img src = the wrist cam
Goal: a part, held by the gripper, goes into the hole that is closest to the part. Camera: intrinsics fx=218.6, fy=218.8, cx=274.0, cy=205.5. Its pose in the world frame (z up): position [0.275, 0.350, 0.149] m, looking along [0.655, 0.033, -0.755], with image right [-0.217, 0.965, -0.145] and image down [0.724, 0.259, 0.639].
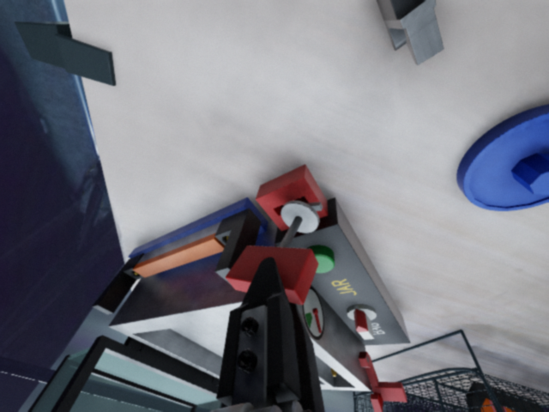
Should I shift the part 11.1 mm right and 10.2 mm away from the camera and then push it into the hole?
Not yet. That move goes the wrong way. Tilt the part's tail end 17° right and 3° towards the camera, pivoting on its leading end. Twist it 7° counterclockwise, as seen from its tail end. Shift the part 11.1 mm left and 10.2 mm away from the camera. Then slide it straight in.

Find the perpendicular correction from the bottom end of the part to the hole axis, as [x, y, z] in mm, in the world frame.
[12.3, -8.7, 0.0]

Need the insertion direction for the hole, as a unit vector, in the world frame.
[0.00, 0.00, -1.00]

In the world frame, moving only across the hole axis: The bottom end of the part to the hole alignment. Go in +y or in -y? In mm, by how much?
-y, 8.7 mm

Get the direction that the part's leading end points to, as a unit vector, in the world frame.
[-0.12, 0.28, -0.95]
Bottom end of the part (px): (306, 204)
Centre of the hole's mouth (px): (290, 206)
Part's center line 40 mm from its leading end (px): (283, 247)
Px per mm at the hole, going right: 1.3
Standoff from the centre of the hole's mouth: 8.3 mm
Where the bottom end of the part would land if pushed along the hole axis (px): (306, 197)
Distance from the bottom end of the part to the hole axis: 15.1 mm
